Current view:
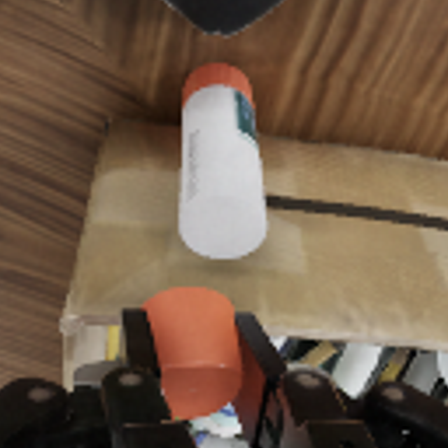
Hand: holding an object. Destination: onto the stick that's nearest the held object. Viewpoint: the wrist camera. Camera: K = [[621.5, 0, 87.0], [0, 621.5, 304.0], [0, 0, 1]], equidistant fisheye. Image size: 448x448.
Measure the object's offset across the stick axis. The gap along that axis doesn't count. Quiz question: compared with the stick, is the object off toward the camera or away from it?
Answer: Away from it
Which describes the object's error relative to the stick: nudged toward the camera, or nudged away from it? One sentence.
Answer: It's nudged away from the camera.
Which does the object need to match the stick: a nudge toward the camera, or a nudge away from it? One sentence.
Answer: It needs a nudge toward the camera.
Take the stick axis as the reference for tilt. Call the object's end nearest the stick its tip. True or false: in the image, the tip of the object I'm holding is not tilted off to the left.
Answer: False
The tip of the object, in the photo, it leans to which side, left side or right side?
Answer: left
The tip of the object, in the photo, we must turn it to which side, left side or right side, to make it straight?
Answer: right
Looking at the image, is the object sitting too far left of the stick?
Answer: Yes
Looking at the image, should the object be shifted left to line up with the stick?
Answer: No
